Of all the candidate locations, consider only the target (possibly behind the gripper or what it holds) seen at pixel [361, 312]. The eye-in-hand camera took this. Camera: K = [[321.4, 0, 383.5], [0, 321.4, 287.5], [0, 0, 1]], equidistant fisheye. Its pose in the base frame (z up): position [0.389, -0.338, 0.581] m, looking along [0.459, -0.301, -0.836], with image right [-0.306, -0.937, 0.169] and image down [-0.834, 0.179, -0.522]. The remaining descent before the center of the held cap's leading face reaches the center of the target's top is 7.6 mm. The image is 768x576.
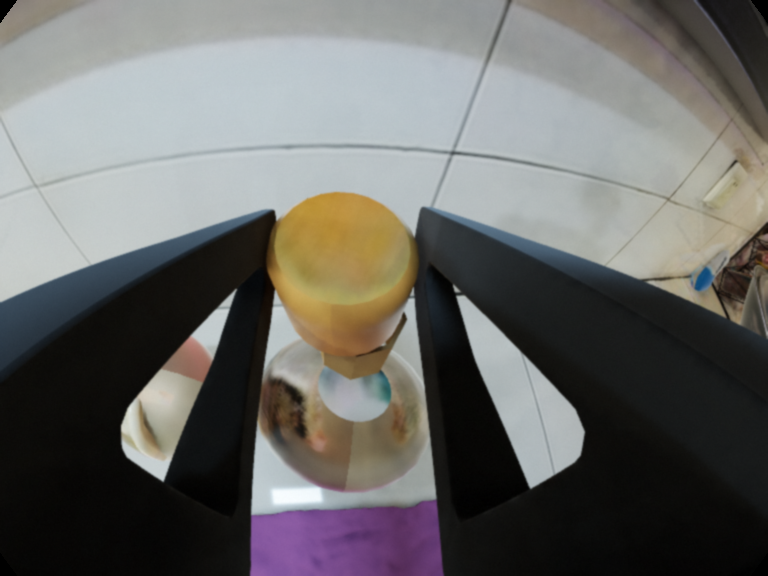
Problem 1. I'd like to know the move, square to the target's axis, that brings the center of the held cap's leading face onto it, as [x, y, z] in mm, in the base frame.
[-1.8, -5.7, 0.0]
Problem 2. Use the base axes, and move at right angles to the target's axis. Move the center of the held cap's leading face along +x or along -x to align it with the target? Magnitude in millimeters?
1.8 mm -x
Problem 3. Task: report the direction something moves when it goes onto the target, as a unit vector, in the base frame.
[0.00, 0.00, -1.00]
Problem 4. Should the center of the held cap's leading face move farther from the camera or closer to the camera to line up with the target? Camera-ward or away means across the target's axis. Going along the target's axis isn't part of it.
Farther
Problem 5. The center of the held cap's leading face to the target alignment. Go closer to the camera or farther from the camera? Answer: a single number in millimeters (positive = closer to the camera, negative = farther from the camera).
-0.7
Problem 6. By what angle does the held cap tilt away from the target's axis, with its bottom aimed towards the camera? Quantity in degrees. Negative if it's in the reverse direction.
-5
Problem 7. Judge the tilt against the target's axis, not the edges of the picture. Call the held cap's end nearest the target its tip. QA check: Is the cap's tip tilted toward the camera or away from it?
The tip is tilted 5° away from the camera.
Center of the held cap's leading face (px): (344, 299)
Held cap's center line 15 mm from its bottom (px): (346, 273)
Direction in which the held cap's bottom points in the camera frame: [-0.15, 0.44, 0.88]
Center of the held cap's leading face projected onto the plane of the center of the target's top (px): (342, 311)
